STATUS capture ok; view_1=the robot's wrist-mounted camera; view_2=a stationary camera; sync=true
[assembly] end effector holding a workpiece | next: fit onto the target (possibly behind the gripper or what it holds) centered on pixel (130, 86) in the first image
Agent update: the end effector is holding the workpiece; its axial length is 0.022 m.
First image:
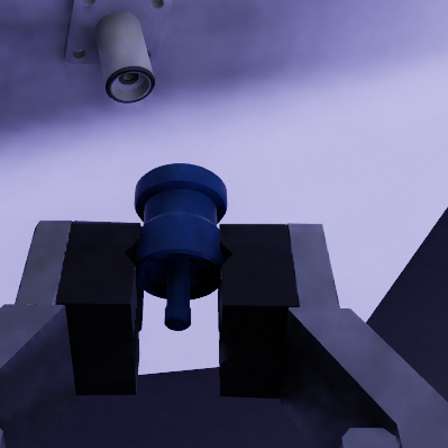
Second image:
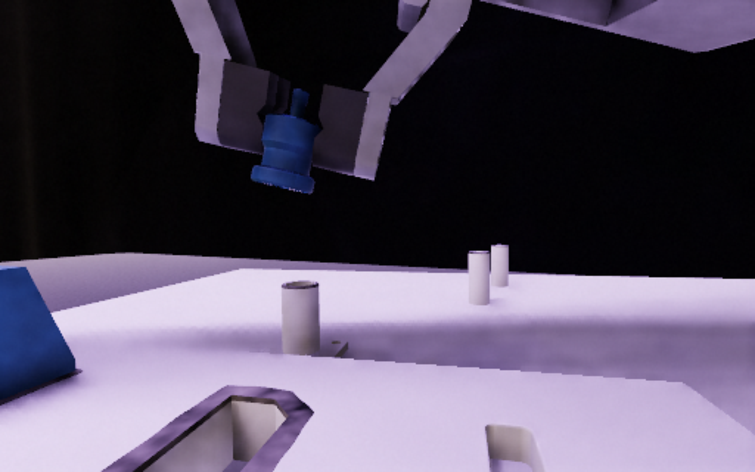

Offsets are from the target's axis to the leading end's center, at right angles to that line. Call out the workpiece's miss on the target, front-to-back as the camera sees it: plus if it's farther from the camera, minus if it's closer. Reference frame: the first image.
+2.3 mm
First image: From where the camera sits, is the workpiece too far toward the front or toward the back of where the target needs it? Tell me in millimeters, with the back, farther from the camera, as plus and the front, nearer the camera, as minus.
+2.3 mm
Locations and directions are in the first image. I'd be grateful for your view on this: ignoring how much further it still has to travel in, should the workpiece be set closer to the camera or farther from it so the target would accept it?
closer
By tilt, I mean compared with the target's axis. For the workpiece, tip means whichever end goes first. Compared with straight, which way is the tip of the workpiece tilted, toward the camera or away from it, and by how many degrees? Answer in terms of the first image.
Away from the camera, 2°
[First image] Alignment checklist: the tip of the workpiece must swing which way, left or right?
left
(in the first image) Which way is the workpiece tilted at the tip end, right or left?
Right
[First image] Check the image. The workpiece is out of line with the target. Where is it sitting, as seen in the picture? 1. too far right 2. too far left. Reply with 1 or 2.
1
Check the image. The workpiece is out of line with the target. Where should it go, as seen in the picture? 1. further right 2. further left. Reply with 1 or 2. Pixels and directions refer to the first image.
2
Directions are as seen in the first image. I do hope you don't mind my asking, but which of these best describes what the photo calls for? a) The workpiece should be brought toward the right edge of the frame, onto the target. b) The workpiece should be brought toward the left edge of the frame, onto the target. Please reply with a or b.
b
